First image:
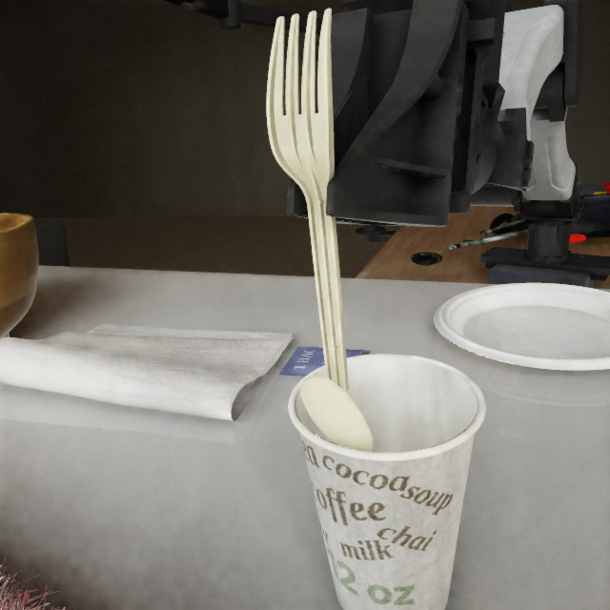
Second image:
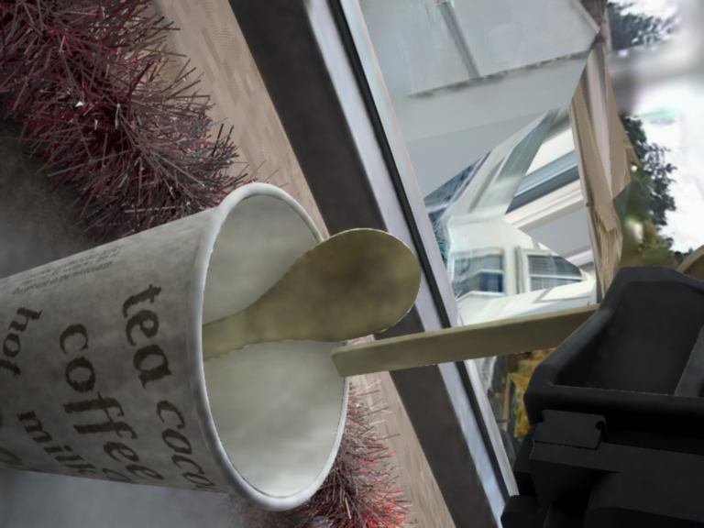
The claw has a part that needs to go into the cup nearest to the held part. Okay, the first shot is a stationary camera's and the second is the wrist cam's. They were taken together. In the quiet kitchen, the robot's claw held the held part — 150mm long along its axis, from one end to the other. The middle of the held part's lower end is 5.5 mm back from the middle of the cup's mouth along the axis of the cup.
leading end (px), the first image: (338, 389)
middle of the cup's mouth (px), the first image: (385, 395)
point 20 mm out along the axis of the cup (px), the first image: (384, 356)
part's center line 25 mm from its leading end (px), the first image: (333, 341)
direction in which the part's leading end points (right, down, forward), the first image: [0.11, 0.90, 0.41]
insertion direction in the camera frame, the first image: [0.08, 0.94, 0.34]
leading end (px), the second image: (336, 363)
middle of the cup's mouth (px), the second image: (286, 339)
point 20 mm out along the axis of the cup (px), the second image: (353, 331)
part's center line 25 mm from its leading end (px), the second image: (416, 350)
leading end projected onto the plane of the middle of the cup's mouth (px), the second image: (319, 364)
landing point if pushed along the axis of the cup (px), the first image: (338, 400)

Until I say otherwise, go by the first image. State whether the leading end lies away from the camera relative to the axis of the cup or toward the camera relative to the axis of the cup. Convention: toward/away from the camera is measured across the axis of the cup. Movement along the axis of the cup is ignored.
toward

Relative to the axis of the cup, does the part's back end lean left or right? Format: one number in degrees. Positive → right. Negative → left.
-1

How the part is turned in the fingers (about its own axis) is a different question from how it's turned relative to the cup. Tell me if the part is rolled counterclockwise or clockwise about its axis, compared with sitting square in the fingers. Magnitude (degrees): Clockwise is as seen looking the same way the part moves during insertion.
1° counterclockwise

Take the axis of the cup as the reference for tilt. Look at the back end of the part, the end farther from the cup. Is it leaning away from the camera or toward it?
Toward it

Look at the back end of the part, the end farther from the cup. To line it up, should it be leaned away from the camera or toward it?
Away
